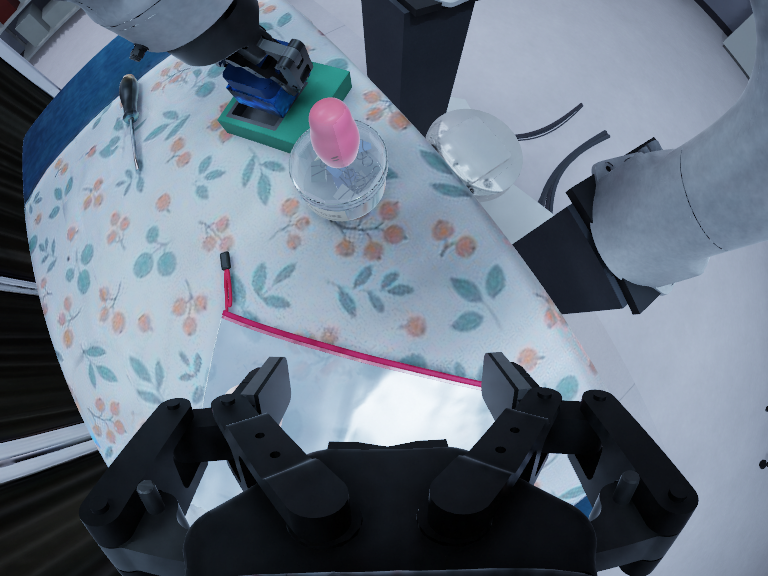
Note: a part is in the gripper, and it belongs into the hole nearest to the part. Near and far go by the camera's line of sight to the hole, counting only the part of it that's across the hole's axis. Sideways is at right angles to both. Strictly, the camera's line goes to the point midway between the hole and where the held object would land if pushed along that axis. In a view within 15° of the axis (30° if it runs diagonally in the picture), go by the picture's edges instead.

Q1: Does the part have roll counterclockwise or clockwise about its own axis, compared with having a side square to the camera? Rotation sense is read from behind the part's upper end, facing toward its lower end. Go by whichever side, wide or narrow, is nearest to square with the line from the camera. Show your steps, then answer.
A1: Across its lower end, its midline runs from (260, 110) to (288, 65)
Square to the camera, that would run from (250, 102) to (298, 73)
So it's rolled about 33° counterclockwise
=> counterclockwise

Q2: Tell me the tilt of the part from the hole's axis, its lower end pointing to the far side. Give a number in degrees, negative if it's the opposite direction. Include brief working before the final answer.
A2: If it were straight, the part would be seen about 44° from end-on
It's seen about 34° from end-on
Its upper end leans 44 - 34 = 10° to the near side, so its lower end points to the far side
=> 10

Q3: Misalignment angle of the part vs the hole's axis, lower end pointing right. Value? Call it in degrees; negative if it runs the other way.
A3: 4
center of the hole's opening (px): (266, 98)
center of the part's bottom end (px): (274, 87)
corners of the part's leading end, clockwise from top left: (266, 59), (311, 73), (283, 118), (238, 102)
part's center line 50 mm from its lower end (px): (260, 65)
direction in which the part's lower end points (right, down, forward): [-0.01, -0.08, 1.00]
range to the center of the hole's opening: 42.4 cm
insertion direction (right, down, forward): [0.01, 0.11, 0.99]
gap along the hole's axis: 13.6 mm
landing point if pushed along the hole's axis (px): (277, 94)
